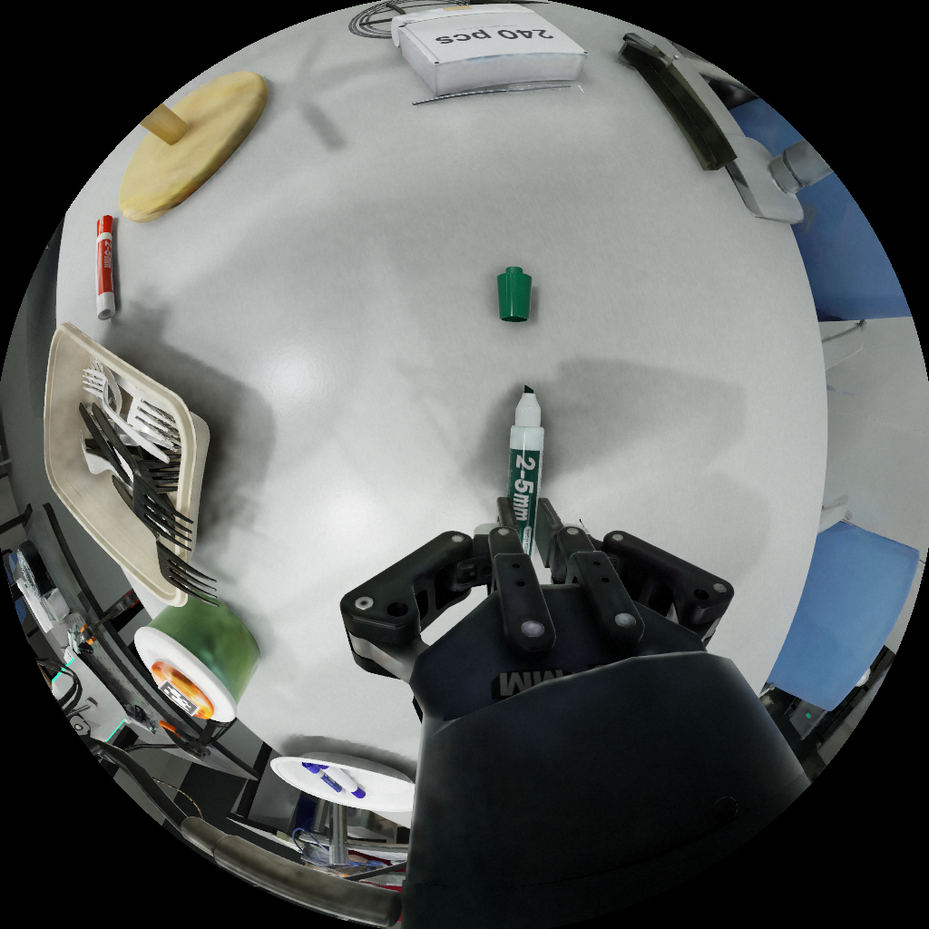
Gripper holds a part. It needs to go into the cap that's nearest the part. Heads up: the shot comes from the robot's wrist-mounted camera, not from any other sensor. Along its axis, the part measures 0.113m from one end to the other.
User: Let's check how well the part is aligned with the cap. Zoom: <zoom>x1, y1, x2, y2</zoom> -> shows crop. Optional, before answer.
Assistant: <zoom>440, 280, 620, 460</zoom>
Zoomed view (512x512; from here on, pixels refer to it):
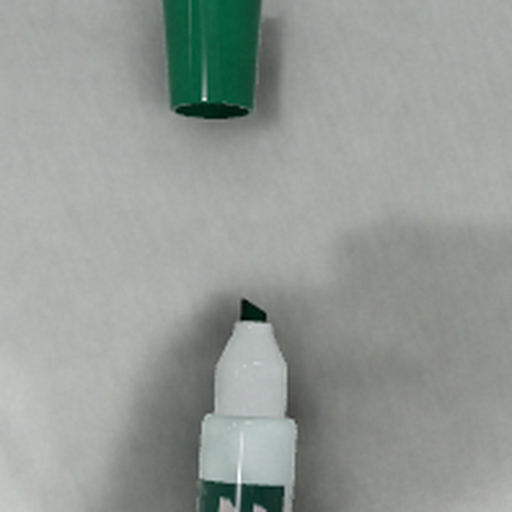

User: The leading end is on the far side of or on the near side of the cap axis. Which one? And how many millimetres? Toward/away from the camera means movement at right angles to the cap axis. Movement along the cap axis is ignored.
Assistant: Can't tell exactly from this view: probably between 2.0 mm to the near side and 8.0 mm to the far side. A closer look or another angle would help.

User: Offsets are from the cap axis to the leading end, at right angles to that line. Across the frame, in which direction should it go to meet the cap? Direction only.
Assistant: left

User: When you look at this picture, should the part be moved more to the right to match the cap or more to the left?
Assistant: left
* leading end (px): (249, 298)
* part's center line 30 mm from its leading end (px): (242, 461)
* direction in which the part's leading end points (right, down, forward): [0.04, -0.99, -0.13]
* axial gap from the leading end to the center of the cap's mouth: 34.1 mm
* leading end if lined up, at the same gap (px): (209, 296)
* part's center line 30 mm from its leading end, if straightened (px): (243, 459)
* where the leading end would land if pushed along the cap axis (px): (251, 115)
